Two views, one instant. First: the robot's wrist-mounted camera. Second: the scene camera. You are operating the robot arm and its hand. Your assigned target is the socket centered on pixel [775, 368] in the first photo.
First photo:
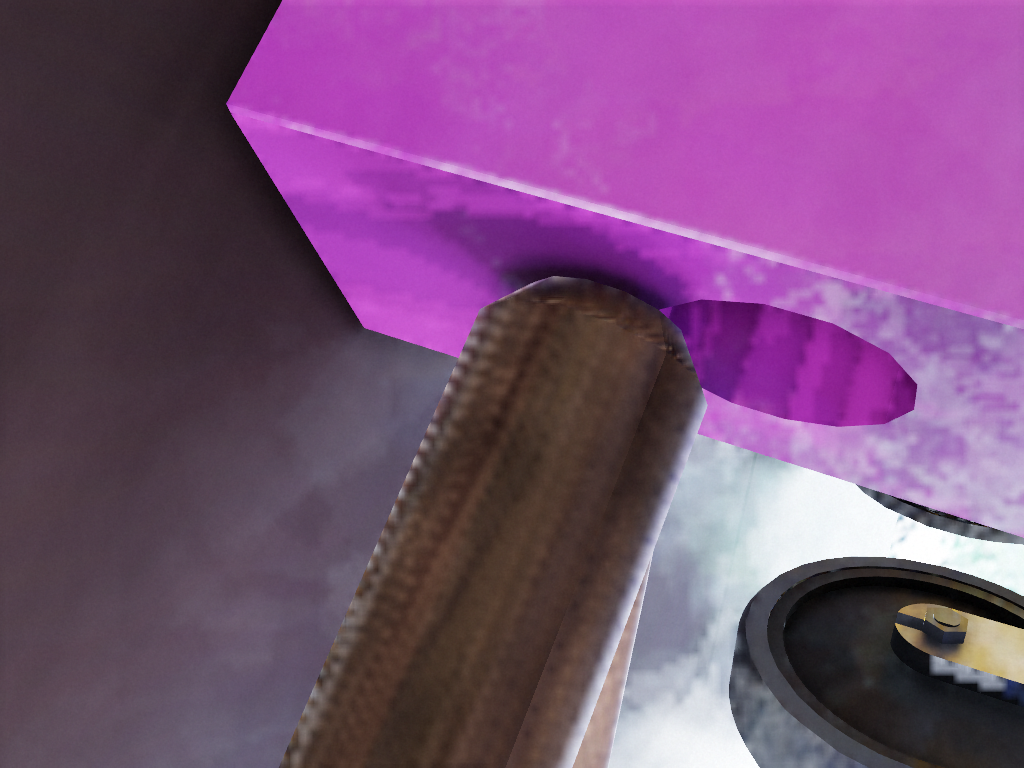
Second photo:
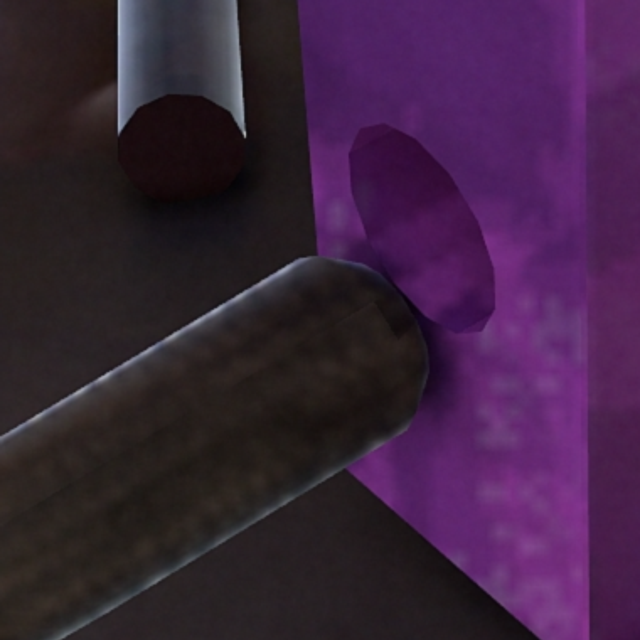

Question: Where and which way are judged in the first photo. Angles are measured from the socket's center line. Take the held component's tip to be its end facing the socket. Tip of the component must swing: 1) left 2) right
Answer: 1
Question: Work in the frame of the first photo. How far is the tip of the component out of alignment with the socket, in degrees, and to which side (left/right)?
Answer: 2 degrees, right
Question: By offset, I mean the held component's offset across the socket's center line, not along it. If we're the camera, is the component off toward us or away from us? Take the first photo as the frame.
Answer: toward us
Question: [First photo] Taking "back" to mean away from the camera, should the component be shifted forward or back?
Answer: back
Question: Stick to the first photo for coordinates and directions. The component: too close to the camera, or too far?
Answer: Too close
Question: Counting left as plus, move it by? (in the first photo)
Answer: -20.8 mm
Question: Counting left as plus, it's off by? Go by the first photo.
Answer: 20.8 mm
